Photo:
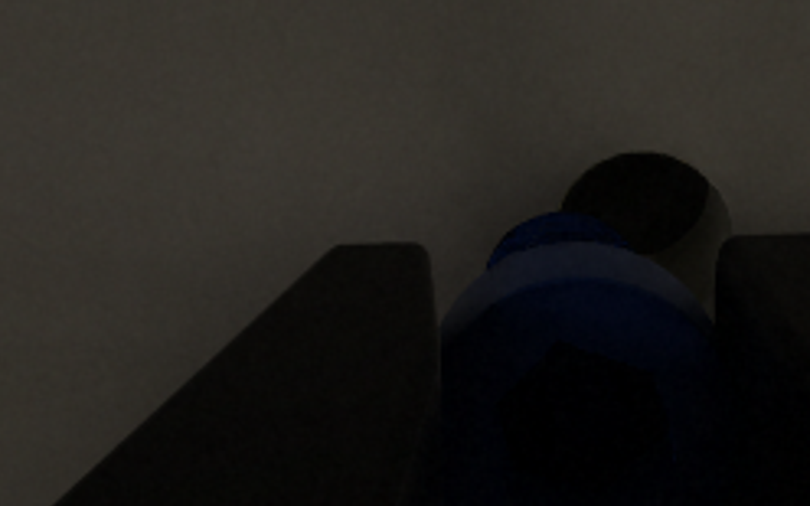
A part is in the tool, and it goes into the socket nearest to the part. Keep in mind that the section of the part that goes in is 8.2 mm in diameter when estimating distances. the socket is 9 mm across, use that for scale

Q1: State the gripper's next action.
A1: Swing the part's back end 3° toward the bottom of the picture, pivoting on its leading end. Shift the part 4 mm right and 2 mm toward the top of the picture. Then guide it straight in.
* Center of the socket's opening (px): [642, 238]
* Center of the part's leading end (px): [563, 288]
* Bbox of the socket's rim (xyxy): [555, 153, 729, 323]
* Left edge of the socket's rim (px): [554, 237]
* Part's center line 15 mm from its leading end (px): [572, 357]
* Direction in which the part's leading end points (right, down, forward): [0.08, -0.13, 0.99]
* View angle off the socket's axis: 14°
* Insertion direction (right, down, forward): [0.09, -0.17, 0.98]
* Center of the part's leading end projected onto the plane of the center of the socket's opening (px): [562, 278]
